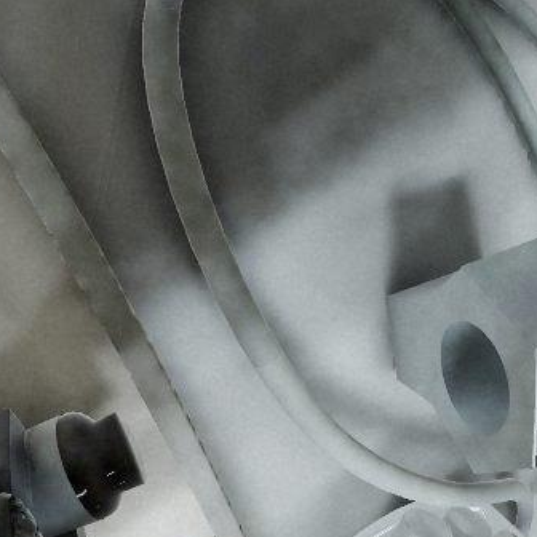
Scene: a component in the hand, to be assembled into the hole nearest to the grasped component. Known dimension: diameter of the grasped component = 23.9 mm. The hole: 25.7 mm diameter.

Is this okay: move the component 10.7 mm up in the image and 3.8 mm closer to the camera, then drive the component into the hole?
No. That move goes the wrong way. Tilt the component's rear end 6° up in the image and 6° closer to the camera, pivoting on its leading end. Shift the component 10.7 mm down in the image and 3.8 mm closer to the camera. Then push it straight in.
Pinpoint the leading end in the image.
(130, 447)
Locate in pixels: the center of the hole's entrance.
(472, 379)
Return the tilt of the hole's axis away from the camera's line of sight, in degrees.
56°
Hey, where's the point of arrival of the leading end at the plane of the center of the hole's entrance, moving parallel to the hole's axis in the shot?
(448, 336)
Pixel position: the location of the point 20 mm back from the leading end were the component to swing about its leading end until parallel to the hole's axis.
(40, 472)
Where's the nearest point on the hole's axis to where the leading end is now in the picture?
(143, 499)
